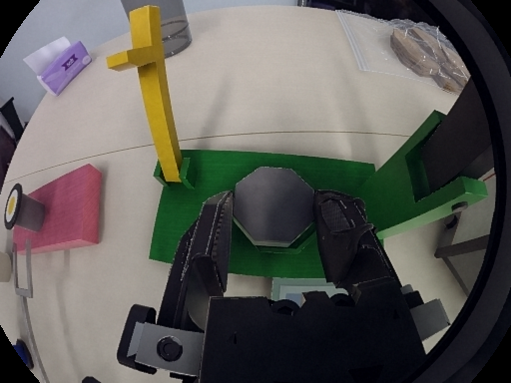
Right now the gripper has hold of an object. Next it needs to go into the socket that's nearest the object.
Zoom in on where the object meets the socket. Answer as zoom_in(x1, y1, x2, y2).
zoom_in(160, 120, 340, 300)
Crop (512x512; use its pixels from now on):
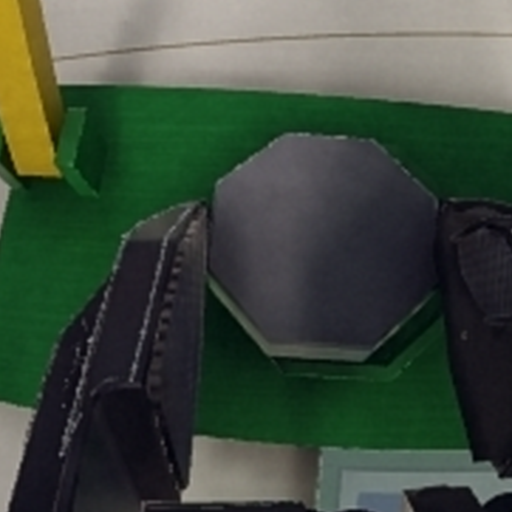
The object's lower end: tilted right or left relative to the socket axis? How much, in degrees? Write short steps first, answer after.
Lower end at [321, 254]
10 mm back along its center line: [325, 235]
If it were straight, that would be at [324, 239]
The difference has a component of 0.1 px right
At about 5.25 px/mm, that's 0.1 / 5.25 = 0.0 mm
Its top leans asin(0.0 / 10) = 0° that way
Final answer: 0°
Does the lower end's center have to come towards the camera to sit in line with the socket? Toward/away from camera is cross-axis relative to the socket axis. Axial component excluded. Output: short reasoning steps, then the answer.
Lower end at [321, 254], socket at [345, 252]
Gap along the axis ≈ 4.7 mm
Pushed straight in, it lands at [319, 260]
Its miss has a component of 15.3 px towards the camera
Scale that way ≈ 4.45 px/mm
Offset = 15.3 / 4.45 = 3.4 mm
Final answer: no
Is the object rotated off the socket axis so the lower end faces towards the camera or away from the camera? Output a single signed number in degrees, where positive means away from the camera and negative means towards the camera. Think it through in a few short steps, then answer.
Lower end at [321, 254]
10 mm back along its center line: [325, 235]
If it were straight, that would be at [324, 239]
The difference has a component of 4.7 px away from the camera
At about 5.0 px/mm, that's 4.7 / 5.0 = 0.9 mm
Its top leans asin(0.9 / 10) = 5° that way, so its lower end points towards the camera
Final answer: -5
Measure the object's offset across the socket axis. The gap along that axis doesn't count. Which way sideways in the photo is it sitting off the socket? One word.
left
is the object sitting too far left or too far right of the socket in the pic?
too far left
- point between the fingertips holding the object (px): [324, 209]
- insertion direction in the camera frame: [0.02, 0.36, 0.93]
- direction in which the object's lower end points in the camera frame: [-0.01, 0.45, 0.90]
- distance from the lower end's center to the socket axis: 5.9 mm
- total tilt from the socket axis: 5°
